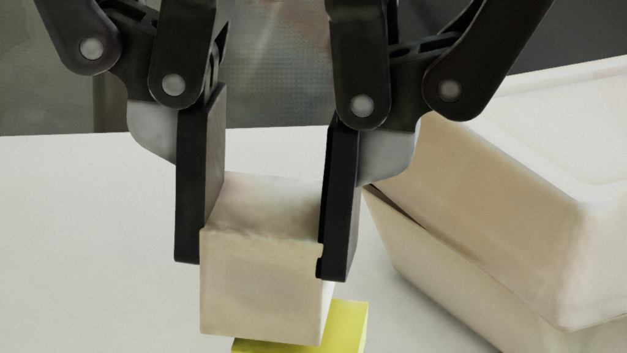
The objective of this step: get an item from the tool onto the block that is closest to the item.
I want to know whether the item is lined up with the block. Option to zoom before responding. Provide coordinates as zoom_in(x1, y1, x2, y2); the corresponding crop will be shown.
zoom_in(110, 43, 420, 353)
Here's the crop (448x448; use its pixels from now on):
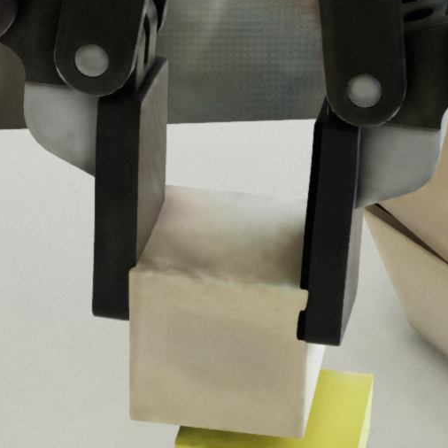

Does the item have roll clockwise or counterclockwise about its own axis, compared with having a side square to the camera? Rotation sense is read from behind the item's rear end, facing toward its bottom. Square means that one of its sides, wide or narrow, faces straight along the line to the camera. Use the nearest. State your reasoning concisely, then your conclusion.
Across its bottom, its midline runs from (145, 372) to (315, 391)
Square to the camera, that would run from (144, 380) to (316, 384)
So it's rolled about 9° clockwise
So: clockwise

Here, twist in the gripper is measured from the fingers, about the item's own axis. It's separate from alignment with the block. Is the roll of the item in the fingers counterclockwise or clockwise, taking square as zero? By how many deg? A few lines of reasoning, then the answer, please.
Across its bottom, its midline runs from (145, 372) to (315, 391)
Square in the fingers, that would run from (146, 372) to (315, 392)
So it's rolled about 1° counterclockwise
So: counterclockwise, 1°

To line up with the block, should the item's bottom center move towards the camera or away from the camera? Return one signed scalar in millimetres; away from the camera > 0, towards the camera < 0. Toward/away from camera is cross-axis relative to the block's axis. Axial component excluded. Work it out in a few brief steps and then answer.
Bottom at (230, 382), block at (277, 407)
Gap along the axis ≈ 4.1 mm
Pushed straight on, it lands at (229, 403)
Its miss has a component of 1.6 px away from the camera
Scale that way ≈ 3.14 px/mm
Offset = 1.6 / 3.14 = 0.5 mm
So: -0.5

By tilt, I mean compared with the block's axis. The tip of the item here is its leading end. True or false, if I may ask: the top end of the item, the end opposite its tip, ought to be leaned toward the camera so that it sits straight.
False

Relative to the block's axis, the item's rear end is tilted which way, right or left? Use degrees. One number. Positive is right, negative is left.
-1

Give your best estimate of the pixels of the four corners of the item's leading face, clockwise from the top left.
(162, 327), (326, 344), (303, 441), (128, 421)

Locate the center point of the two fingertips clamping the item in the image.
(229, 306)

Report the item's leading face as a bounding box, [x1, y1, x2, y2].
[128, 327, 326, 441]

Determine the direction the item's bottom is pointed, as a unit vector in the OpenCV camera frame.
[-0.03, 0.87, 0.49]

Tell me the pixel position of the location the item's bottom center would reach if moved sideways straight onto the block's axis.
(278, 386)

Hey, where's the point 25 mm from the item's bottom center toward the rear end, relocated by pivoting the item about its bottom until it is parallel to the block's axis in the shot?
(235, 247)

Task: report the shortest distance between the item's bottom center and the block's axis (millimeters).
8.0 mm
